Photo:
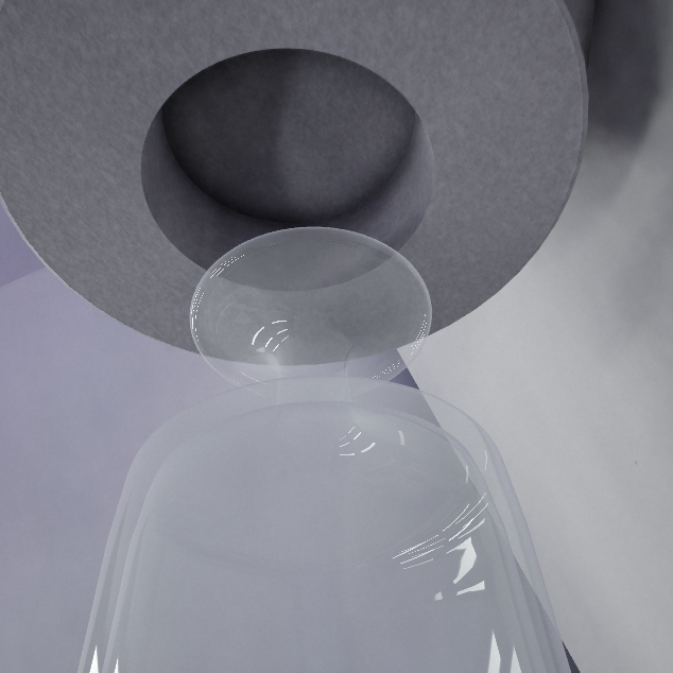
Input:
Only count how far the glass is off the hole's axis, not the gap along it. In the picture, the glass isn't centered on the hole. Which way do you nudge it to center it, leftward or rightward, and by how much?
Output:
Leftward, 4.4 mm
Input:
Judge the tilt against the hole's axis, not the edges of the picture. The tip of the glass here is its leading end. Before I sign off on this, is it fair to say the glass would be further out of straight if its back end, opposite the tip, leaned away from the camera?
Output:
No
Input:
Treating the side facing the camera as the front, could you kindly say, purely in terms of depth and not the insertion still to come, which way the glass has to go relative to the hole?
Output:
Toward the front
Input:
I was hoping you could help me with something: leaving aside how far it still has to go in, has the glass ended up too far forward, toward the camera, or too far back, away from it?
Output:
back
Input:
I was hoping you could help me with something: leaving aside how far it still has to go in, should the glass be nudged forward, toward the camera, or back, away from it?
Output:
forward
